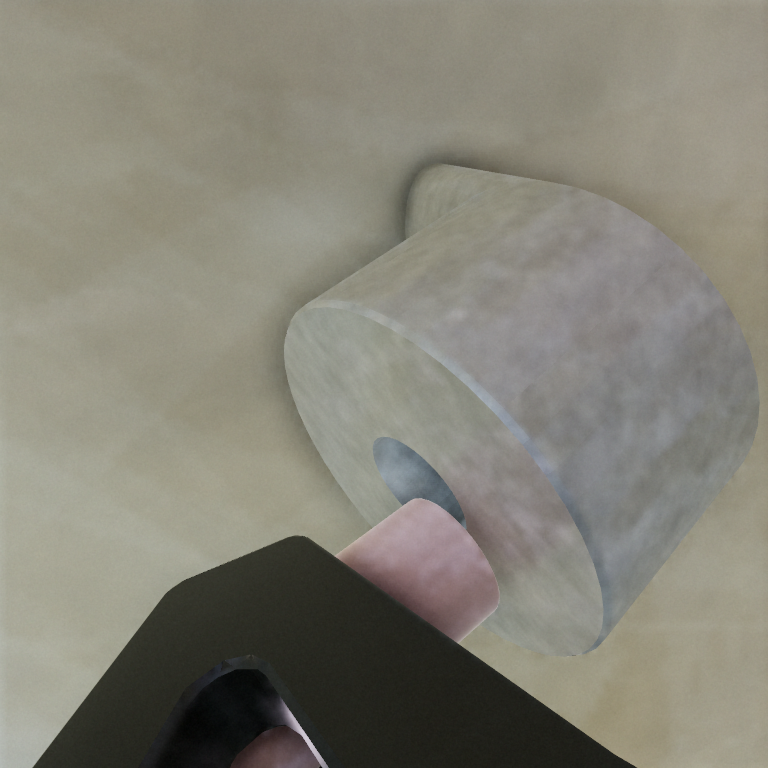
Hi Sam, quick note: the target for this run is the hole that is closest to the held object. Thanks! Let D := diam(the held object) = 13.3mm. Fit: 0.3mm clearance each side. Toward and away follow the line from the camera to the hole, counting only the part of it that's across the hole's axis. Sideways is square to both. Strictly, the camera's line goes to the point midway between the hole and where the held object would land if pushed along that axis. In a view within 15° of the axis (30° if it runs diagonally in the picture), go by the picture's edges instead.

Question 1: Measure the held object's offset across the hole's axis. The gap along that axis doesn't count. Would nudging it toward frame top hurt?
No
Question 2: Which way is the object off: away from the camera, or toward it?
toward
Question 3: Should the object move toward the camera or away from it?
away
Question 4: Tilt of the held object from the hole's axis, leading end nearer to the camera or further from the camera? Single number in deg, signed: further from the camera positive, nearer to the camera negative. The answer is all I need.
0
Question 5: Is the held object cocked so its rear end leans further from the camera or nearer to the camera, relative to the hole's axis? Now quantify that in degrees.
0 degrees
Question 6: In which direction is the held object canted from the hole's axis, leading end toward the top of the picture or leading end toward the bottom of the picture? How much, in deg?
down, 5 degrees
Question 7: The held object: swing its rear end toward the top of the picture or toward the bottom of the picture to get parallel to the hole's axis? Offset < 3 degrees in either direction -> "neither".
down
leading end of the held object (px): (454, 551)
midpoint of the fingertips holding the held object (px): (288, 635)
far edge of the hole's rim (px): (403, 506)
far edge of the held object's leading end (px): (436, 563)
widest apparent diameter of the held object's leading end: 138 px
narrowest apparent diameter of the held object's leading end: 47 px
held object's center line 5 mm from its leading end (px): (416, 582)
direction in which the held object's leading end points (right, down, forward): [0.78, -0.48, 0.40]
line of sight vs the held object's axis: 70 degrees
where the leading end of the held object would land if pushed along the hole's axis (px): (470, 535)
